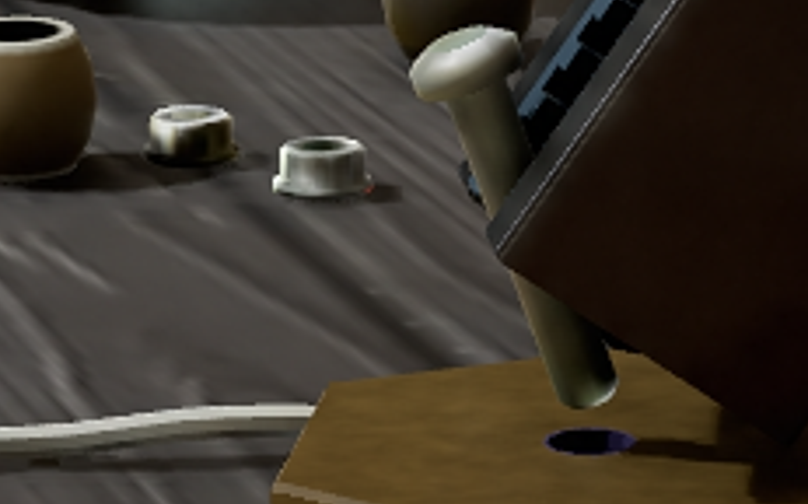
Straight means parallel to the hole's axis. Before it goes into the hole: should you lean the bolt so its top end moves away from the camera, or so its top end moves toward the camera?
away
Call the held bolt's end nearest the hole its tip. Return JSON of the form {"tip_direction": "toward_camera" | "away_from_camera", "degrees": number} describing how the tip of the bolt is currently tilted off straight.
{"tip_direction": "away_from_camera", "degrees": 3}
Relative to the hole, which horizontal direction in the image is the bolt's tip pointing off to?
Right
